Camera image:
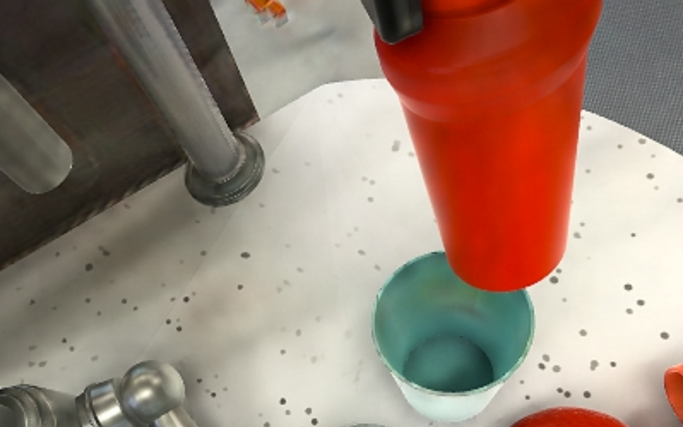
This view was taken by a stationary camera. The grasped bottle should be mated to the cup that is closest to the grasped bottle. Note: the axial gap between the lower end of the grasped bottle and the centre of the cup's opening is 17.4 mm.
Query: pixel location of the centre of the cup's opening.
(449, 319)

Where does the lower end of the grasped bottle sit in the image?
(504, 246)

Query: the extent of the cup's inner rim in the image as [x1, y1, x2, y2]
[375, 252, 530, 391]

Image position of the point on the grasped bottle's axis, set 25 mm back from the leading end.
(498, 187)

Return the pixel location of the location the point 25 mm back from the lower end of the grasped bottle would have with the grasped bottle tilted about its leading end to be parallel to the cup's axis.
(515, 196)

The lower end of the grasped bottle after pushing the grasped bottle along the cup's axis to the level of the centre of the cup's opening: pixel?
(498, 273)

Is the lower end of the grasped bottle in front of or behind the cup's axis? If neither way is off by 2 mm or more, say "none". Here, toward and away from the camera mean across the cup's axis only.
Behind

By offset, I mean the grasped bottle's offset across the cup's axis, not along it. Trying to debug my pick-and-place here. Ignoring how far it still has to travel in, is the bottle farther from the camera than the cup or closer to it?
Farther

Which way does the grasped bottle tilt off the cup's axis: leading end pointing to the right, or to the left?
Right

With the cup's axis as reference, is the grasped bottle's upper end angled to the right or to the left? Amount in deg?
9 deg left

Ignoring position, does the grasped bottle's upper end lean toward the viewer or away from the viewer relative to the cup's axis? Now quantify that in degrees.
6 deg away

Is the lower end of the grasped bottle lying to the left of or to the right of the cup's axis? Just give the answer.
Right

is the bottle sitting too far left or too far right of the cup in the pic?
too far right

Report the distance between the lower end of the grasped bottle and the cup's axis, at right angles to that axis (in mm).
21
